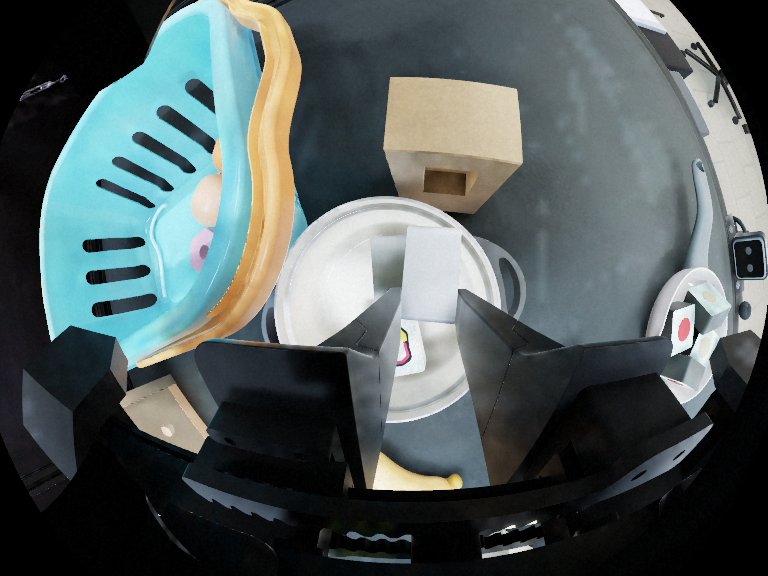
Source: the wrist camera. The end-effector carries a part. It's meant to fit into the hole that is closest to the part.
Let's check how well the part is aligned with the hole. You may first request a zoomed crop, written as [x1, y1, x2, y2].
[280, 70, 550, 340]
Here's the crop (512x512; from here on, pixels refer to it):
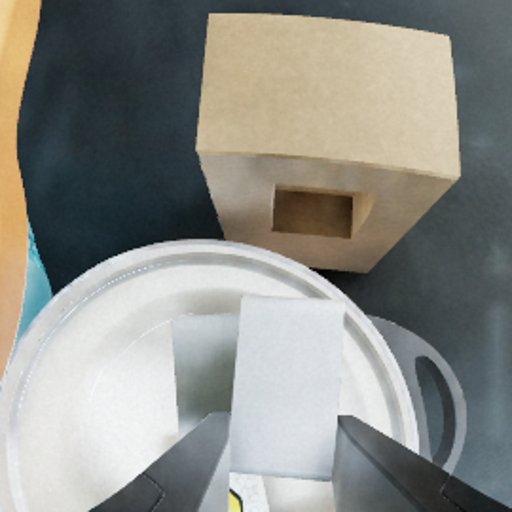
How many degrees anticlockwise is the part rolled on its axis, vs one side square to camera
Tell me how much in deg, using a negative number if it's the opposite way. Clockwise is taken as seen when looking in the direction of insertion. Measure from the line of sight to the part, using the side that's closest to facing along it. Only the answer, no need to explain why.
3
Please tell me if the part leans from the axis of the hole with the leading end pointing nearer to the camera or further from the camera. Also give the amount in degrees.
Further, 6°
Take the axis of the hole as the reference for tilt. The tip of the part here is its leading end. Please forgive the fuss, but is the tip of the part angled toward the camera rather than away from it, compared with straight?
No
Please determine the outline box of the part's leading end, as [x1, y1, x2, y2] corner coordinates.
[241, 292, 344, 333]
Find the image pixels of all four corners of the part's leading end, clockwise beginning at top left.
[241, 292], [344, 298], [337, 333], [259, 328]
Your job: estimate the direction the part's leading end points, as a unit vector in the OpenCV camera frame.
[0.09, -1.00, 0.03]
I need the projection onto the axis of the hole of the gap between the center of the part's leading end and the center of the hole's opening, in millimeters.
25.0 mm
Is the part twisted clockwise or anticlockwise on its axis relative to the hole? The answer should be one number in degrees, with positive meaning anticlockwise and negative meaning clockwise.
6
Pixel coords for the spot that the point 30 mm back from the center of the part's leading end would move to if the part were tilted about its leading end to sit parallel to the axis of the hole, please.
[285, 442]
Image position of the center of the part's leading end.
[296, 315]
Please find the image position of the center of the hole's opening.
[318, 215]
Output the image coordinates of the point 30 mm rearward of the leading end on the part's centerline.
[286, 443]
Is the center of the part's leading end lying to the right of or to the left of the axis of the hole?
Left
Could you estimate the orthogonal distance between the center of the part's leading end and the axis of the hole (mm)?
3.8 mm
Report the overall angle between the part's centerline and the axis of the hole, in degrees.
6°
